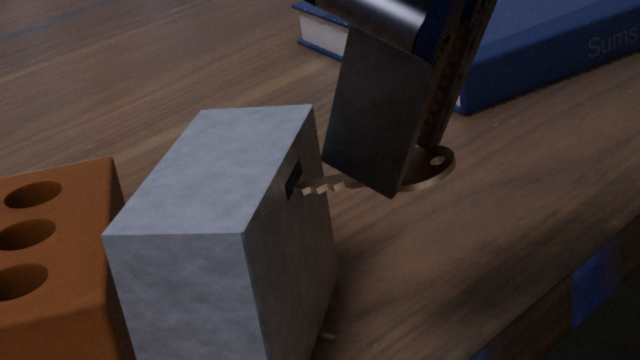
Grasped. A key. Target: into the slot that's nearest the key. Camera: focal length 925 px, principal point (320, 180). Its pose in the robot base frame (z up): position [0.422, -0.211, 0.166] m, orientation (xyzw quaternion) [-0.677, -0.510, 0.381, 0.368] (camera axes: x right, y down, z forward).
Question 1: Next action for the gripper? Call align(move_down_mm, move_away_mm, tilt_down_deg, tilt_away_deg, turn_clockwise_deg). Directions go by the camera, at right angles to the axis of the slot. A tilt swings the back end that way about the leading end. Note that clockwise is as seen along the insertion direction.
align(-3.0, 4.6, 8, 5, 1)
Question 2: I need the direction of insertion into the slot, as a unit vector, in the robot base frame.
[-0.39, -0.92, 0.00]
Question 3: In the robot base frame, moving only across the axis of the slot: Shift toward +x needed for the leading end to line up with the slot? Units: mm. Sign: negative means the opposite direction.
-5.1
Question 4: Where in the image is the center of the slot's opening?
(293, 178)
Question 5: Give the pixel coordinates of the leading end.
(294, 189)
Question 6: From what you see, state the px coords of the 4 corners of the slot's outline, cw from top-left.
(299, 156), (302, 172), (287, 203), (284, 185)
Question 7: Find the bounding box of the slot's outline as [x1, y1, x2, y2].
[284, 156, 302, 203]
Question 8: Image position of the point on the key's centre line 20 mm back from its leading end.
(362, 177)
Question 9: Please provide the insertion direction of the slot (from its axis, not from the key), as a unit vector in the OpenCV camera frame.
[-0.97, 0.03, 0.25]
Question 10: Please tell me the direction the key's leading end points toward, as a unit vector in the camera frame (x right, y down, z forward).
[-0.93, 0.17, 0.34]
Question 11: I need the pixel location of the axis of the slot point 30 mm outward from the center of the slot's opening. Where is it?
(398, 175)
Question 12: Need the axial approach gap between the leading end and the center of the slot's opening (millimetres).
1.5
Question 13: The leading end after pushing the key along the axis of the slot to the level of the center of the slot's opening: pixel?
(289, 189)
